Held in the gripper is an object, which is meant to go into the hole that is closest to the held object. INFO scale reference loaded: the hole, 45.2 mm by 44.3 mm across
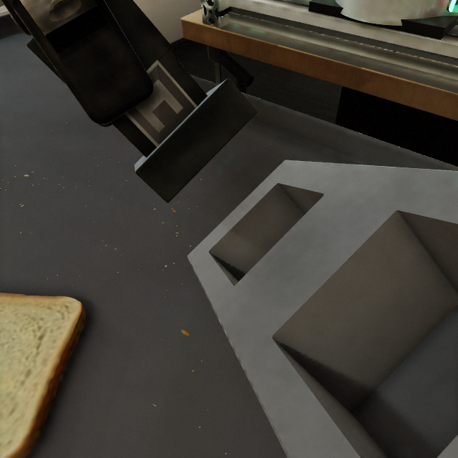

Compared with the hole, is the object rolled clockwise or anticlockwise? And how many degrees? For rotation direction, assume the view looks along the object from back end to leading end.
0 degrees

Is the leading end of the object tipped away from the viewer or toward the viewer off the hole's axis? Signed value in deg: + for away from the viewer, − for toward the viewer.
1

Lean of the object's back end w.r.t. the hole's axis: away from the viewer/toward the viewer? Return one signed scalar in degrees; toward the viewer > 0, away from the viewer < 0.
1

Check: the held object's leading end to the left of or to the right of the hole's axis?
right

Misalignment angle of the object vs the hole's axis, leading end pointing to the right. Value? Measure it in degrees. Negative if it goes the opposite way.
1

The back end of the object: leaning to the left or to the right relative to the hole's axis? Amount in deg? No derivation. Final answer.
1 degree left

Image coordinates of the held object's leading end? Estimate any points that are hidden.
(202,155)

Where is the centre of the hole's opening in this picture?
(259,226)

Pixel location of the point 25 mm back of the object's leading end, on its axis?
(152,103)

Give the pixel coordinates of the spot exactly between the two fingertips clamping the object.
(127,111)

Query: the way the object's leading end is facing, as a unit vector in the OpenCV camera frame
[0.67, 0.67, 0.33]

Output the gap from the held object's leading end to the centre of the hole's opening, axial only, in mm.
35.1

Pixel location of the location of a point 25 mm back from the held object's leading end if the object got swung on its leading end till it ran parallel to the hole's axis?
(153,102)

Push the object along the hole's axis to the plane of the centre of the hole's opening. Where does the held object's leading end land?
(262,221)
